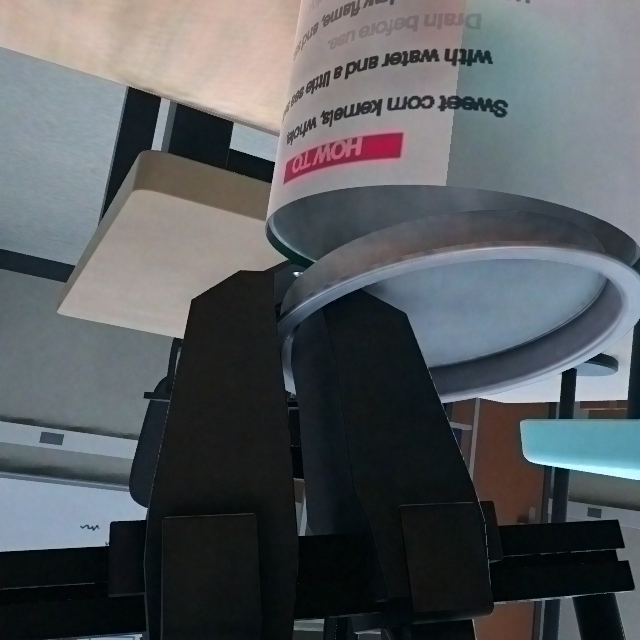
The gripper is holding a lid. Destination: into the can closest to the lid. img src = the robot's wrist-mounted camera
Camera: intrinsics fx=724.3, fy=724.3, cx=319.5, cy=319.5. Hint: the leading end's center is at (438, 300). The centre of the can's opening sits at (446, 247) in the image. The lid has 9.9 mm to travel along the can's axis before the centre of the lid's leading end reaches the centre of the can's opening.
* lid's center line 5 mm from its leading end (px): (443, 325)
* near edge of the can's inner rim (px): (454, 176)
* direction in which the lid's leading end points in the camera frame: [-0.09, -0.90, 0.42]
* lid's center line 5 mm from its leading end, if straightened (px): (435, 327)
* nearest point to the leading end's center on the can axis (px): (440, 300)
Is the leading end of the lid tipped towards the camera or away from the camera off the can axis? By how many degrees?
12.1 deg away
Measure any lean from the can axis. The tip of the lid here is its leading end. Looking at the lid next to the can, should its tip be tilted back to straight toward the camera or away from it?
Its tip should be tilted back toward the camera.
